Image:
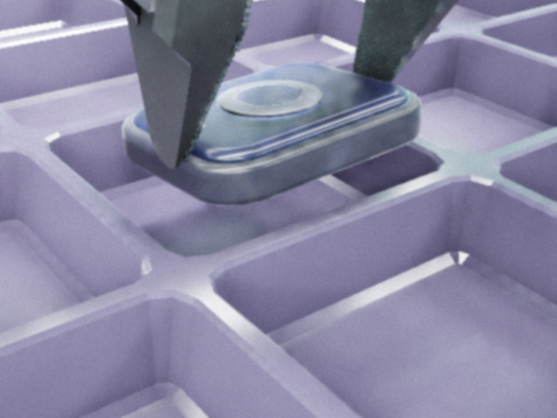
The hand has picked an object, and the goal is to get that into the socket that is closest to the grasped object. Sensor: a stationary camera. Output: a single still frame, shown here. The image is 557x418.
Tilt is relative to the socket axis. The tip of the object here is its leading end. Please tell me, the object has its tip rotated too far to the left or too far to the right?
Too far to the right.

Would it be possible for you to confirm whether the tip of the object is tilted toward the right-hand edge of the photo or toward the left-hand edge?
It is tilted toward the right-hand edge.

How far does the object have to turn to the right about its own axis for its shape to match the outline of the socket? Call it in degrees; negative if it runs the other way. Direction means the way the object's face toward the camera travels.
+1

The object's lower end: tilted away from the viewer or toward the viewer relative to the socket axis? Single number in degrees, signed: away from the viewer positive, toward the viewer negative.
-4

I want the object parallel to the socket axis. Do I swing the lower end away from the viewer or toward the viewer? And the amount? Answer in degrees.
away, 4°

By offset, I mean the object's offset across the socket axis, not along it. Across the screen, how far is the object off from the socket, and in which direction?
6.3 mm to the right

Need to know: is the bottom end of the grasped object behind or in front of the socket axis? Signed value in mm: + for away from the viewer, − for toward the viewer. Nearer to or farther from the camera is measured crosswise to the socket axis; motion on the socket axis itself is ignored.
-10.9

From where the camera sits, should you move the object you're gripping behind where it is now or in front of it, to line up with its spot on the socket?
Behind
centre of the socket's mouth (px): (240, 150)
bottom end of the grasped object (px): (271, 146)
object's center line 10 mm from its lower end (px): (269, 97)
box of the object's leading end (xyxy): [127, 98, 419, 211]
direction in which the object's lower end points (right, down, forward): [0.10, 0.92, 0.38]
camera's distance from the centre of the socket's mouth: 17.5 cm
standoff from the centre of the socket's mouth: 6.7 mm
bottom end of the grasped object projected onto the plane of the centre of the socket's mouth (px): (269, 176)
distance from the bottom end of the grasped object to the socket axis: 12.5 mm
